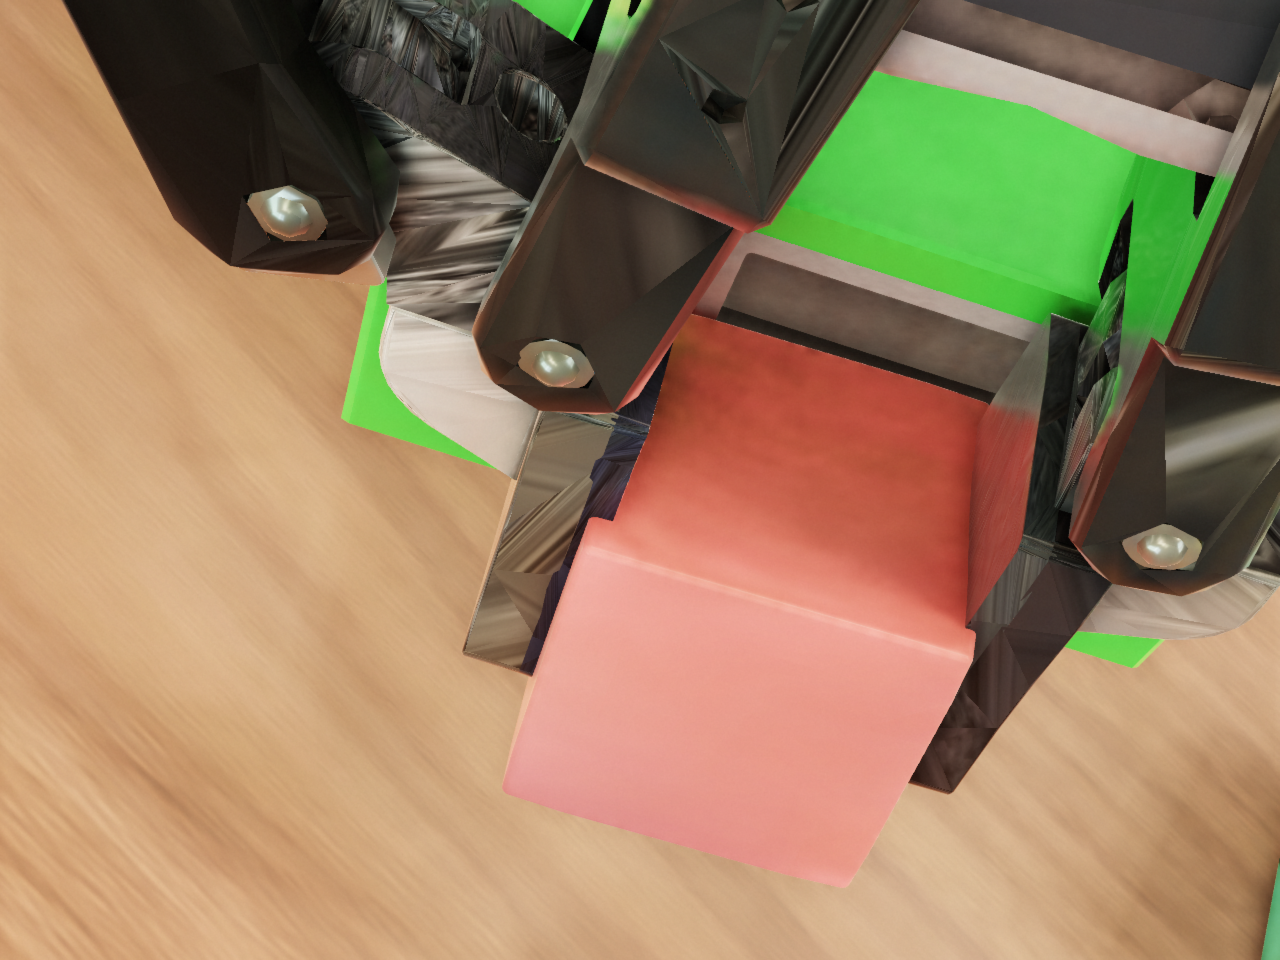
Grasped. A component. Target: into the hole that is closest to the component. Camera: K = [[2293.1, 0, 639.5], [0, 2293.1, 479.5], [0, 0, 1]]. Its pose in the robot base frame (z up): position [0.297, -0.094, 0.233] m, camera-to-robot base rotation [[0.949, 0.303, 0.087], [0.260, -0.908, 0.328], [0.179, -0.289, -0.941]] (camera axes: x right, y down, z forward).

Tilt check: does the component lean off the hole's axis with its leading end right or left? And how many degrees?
left, 3°
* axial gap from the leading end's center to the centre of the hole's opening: 4 mm

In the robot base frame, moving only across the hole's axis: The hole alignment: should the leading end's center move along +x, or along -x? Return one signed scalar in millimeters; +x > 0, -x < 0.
6
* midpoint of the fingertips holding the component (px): [723, 628]

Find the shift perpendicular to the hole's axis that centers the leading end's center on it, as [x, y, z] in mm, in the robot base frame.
[6.0, 1.5, 7.0]
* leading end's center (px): [767, 476]

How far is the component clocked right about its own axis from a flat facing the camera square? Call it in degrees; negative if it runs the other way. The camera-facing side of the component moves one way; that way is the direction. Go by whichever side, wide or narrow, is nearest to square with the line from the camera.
9
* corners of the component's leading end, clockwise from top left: [644, 295], [995, 399], [877, 636], [562, 545]

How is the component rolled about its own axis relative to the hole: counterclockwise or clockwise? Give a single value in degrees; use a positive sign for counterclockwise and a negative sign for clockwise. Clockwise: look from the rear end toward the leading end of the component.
2

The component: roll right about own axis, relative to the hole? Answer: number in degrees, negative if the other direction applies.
-2
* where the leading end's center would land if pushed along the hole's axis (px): [777, 433]

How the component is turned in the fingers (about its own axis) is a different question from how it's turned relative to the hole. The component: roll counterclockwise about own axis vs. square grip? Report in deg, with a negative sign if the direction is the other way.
1

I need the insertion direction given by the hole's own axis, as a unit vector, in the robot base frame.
[0.00, 0.98, -0.21]
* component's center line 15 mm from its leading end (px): [745, 606]
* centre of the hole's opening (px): [871, 413]
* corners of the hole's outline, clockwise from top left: [747, 250], [1117, 370], [976, 552], [654, 451]

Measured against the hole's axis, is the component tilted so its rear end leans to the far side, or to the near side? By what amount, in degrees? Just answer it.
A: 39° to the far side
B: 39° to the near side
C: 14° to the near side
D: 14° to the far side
C

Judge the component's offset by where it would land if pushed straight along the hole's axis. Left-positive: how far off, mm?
7 mm

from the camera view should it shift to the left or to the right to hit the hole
to the right

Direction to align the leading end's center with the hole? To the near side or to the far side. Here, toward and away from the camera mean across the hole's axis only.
near side

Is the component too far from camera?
Yes
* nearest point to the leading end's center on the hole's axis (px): [862, 457]
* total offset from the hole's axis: 9 mm
